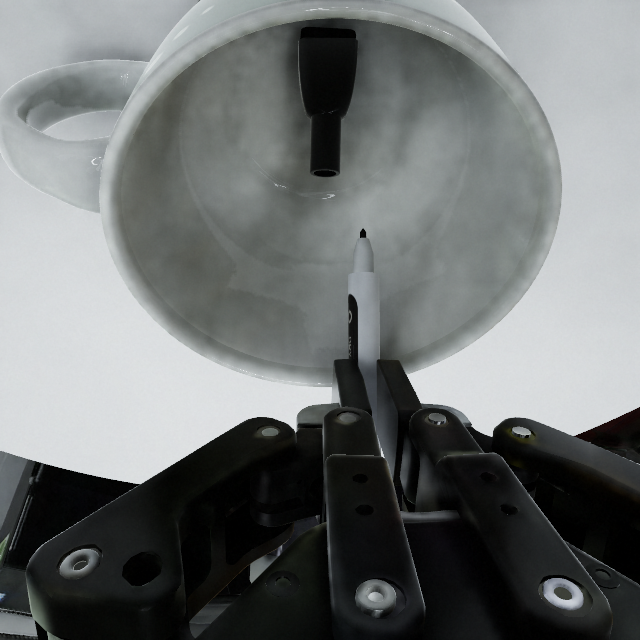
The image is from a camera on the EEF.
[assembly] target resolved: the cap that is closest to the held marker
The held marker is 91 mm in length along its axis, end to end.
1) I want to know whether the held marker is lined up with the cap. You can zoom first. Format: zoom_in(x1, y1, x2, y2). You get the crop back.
zoom_in(280, 140, 480, 340)
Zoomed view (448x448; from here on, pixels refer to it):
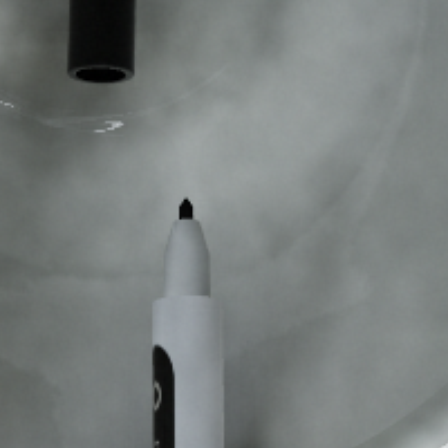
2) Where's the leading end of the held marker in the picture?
(186, 196)
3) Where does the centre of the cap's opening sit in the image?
(100, 75)
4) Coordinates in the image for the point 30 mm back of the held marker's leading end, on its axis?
(187, 399)
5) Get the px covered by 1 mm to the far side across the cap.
2.0
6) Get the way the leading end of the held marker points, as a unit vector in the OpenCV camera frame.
[0.00, -0.99, 0.14]
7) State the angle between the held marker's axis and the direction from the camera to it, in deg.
72.6°
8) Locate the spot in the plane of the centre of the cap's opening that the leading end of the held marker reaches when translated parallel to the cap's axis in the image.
(188, 75)
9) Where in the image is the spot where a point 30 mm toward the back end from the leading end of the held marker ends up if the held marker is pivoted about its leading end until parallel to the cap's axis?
(181, 401)
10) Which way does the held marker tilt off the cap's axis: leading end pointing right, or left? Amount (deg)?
left, 1.3°
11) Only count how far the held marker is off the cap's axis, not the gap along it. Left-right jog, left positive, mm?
12.9 mm
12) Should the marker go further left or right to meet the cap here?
left
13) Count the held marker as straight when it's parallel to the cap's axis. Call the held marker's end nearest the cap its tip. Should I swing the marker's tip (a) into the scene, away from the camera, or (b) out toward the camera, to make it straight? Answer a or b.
b
